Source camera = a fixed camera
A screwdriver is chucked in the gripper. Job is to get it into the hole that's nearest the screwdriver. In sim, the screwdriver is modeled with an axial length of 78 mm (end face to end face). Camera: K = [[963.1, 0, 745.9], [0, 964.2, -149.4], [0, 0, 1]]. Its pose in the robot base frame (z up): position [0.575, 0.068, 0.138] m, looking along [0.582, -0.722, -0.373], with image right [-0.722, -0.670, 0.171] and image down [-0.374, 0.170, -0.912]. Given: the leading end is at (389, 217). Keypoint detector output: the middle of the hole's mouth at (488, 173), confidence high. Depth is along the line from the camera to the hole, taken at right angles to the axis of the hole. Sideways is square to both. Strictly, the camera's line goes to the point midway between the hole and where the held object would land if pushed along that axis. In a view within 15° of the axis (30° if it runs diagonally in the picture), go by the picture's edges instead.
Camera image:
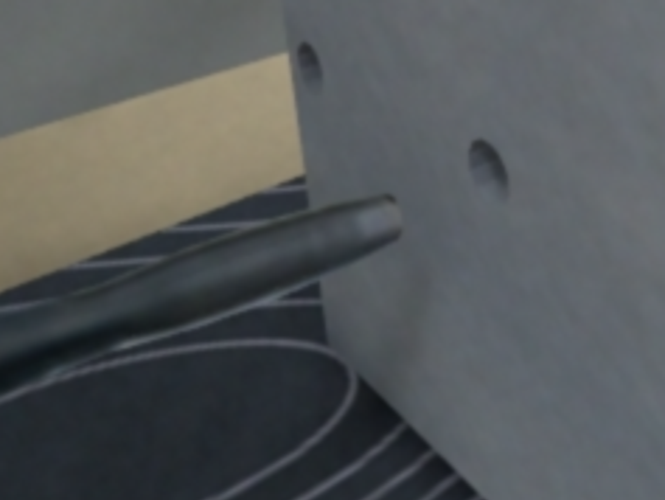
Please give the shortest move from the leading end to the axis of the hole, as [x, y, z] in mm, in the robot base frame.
[-3.2, 0.0, 3.1]

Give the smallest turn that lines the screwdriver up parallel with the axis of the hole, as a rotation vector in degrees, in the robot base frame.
[-9, 0, 0]

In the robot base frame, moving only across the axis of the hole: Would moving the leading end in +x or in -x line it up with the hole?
-x

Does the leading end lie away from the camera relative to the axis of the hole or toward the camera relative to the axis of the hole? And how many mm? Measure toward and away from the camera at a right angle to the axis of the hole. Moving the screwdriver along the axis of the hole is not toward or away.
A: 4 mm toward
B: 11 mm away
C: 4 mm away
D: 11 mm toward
C

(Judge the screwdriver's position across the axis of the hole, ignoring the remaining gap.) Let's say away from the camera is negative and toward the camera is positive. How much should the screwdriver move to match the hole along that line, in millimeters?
+4 mm

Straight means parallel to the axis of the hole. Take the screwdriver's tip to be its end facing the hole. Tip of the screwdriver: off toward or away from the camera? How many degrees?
Away, 6°
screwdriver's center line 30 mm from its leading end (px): (47, 336)
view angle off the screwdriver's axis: 63°
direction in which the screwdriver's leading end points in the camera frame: [0.64, -0.03, 0.77]
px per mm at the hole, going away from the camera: 4.4
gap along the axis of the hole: 10 mm
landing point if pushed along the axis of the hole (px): (470, 179)
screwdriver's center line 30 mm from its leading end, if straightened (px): (48, 379)
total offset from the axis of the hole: 4 mm
